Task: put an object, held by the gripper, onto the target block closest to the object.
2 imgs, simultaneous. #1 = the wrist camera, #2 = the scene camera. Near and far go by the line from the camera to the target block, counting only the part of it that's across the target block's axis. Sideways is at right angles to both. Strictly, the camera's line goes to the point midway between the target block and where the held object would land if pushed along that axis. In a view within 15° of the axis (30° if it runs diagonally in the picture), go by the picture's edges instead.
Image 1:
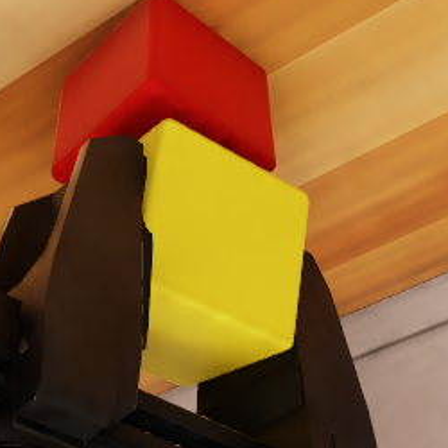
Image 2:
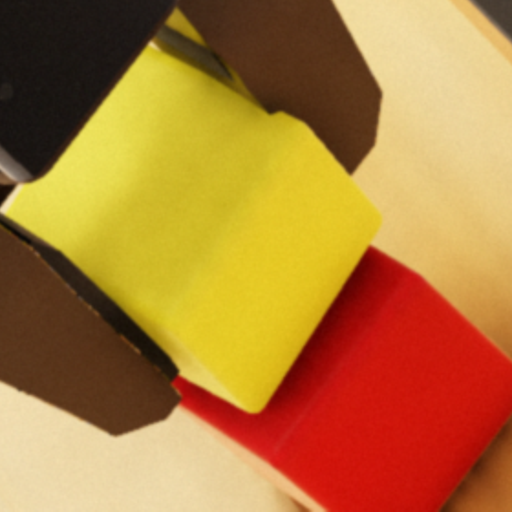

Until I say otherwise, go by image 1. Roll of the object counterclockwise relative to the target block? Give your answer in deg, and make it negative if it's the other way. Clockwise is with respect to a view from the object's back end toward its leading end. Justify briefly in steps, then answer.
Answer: Across its leading end, its midline runs from (118, 150) to (258, 223)
Matched to the target block, that would run from (123, 147) to (253, 225)
So it's rolled about 6° counterclockwise
=> 6
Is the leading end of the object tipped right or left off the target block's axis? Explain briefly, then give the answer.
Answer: Leading end at (191, 188)
20 mm back along its center line: (173, 290)
If it were straight, that would be at (193, 277)
The difference has a component of 20.4 px left
At about 6.2 px/mm, that's 20.4 / 6.2 = 3.3 mm
Its back end leans asin(3.3 / 20) = 9° that way, so its leading end points right
=> Right
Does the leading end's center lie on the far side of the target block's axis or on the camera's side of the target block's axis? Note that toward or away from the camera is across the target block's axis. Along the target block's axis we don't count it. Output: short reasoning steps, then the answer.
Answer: Image 1: leading end at (191, 188), target block at (163, 175)
Image 2: leading end at (234, 272), target block at (276, 323)
Let g be the gap along the axis, d the offset away from image 1's camera, and s the offset to the right in image 1
s ≈ 4.9 mm
In image 1 it looks 2.2 mm out along the axis: 0.69 g + 0.72 d - 0.02 s = 2.2
In image 2 it looks 8.1 mm out along the axis: 0.73 g - 0.45 d + 0.51 s = 8.1
Solving: g = 6.1 mm, d = -2.6 mm
=> Camera's side
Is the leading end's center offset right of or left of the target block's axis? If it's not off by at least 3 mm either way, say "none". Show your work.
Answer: Leading end at (191, 188), target block at (163, 175)
Gap along the axis ≈ 6.1 mm
Pushed straight on, it lands at (191, 164)
Its miss has a component of 27.5 px right
Scale that way ≈ 5.62 px/mm
Offset = 27.5 / 5.62 = 4.9 mm
=> Right
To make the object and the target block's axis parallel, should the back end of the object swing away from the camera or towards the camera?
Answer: Towards
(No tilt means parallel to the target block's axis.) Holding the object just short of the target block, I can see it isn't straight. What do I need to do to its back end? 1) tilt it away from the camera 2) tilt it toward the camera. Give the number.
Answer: 2
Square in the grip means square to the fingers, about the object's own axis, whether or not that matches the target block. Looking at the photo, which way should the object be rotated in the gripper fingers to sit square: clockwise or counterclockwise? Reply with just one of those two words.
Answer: clockwise
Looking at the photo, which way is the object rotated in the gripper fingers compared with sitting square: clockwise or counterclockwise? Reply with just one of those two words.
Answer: counterclockwise
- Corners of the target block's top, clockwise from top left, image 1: (47, 180), (153, 81), (280, 170), (172, 252)
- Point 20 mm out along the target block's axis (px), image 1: (163, 259)
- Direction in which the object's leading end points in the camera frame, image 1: [0.13, -0.88, 0.46]
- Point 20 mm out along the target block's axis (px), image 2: (187, 243)
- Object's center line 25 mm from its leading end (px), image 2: (160, 190)
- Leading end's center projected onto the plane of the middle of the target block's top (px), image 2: (261, 296)
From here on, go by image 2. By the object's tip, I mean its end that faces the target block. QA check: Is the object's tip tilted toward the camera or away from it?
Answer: The tip is tilted 15° away from the camera.
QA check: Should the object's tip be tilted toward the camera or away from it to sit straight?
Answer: The tip should be tilted 15° toward the camera.
